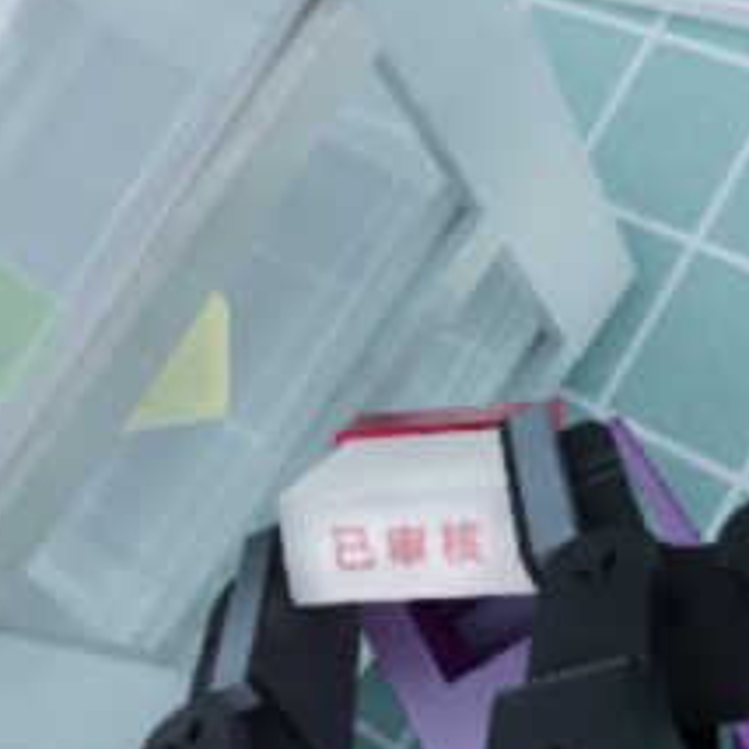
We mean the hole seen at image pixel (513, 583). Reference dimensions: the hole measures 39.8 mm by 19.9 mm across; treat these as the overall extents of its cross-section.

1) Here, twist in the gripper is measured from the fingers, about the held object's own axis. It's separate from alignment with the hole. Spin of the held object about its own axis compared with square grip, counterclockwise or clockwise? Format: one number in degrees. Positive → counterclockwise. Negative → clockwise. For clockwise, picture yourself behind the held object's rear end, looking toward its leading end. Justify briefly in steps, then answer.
Across its leading end, its midline runs from (363, 461) to (566, 447)
Square in the fingers, that would run from (373, 495) to (557, 411)
So it's rolled about 20° clockwise
=> -20

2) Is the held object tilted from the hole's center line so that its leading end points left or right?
left

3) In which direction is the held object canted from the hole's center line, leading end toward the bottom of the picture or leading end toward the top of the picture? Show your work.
Leading end at (463, 454)
50 mm back along its center line: (422, 519)
If it were straight, that would be at (351, 353)
The difference has a component of 158.4 px toward the bottom of the picture
At about 6.68 px/mm, that's 158.4 / 6.68 = 23.7 mm
Its rear end leans asin(23.7 / 50) = 28° that way, so its leading end points toward the top of the picture
=> up

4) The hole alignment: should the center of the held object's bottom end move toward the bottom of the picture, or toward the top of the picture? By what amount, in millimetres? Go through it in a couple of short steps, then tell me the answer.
Leading end at (463, 454), hole at (513, 583)
Gap along the axis ≈ 8.4 mm
Pushed straight in, it lands at (477, 467)
Its miss has a component of 119.2 px toward the top of the picture
Scale that way ≈ 5.21 px/mm
Offset = 119.2 / 5.21 = 22.9 mm
=> 22.9 mm down

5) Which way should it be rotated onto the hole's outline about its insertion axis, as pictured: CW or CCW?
CCW
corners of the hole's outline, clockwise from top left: (399, 595), (578, 480), (634, 570), (447, 686)
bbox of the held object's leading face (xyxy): [358, 398, 570, 507]
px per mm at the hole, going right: 5.3
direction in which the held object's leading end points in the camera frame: [0.15, -0.23, 0.96]
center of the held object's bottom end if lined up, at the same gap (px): (499, 574)
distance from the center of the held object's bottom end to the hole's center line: 23.8 mm
